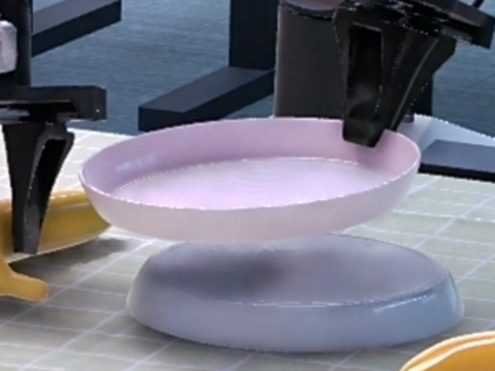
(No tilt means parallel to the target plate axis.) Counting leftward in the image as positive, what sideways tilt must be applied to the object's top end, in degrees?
-4°
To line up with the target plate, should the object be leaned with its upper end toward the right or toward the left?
Its upper end should be leaned toward the right.
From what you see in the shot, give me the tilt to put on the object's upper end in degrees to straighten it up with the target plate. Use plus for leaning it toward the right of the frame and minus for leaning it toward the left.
4°
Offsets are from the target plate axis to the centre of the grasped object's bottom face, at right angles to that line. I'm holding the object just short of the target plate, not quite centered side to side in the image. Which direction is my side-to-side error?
Leftward.
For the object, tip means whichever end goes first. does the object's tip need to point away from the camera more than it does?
no
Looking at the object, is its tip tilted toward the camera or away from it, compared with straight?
away
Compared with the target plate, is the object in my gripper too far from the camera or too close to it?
It's too close to the camera.
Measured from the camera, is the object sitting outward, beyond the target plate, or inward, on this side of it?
Inward
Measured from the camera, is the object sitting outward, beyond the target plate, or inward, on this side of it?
Inward
